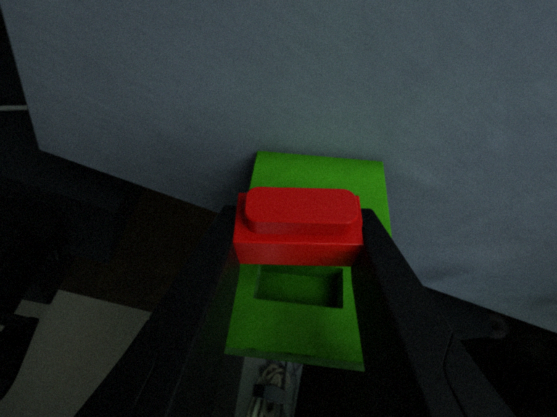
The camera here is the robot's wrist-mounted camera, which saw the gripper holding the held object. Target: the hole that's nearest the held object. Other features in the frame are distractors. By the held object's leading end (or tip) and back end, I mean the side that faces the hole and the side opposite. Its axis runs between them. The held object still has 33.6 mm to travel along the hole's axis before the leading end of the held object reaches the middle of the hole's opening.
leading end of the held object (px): (294,242)
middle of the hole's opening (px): (299,282)
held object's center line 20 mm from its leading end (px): (299,208)
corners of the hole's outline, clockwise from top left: (259,259), (342,268), (343,308), (253,298)
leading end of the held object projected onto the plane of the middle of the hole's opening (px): (290,281)
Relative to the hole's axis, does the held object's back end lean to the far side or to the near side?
near side
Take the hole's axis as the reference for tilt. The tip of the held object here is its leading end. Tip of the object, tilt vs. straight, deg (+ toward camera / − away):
-3°
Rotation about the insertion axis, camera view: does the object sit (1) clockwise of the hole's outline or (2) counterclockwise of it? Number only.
2
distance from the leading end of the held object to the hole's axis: 3.6 mm
